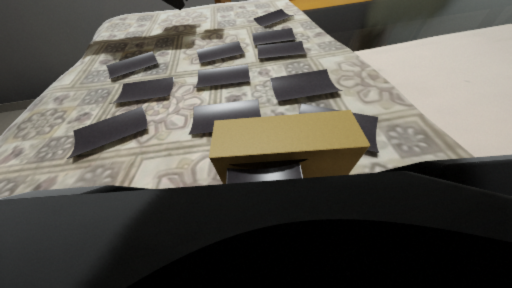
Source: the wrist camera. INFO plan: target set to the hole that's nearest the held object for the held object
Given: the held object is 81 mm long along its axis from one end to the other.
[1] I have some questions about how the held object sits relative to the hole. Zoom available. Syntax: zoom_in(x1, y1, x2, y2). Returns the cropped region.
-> zoom_in(160, 70, 340, 250)
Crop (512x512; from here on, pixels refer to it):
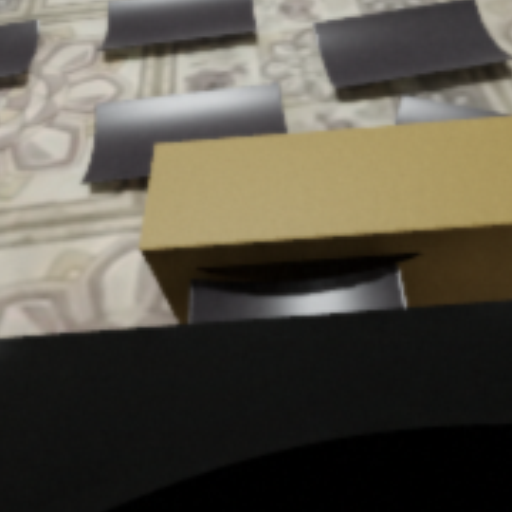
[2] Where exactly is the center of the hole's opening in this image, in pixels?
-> [309, 271]
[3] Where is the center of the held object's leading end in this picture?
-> [294, 276]
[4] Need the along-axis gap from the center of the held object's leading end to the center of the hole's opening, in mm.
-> 1.0
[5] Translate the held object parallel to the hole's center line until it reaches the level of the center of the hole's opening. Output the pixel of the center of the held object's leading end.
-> [293, 272]
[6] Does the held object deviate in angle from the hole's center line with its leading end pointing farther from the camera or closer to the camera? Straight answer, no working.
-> closer
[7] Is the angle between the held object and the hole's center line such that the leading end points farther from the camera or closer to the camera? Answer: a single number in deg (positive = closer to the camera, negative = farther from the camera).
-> +8
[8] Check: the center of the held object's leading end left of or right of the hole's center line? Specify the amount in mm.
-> 3.7 mm left
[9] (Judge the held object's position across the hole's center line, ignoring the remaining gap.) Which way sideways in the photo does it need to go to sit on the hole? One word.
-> right
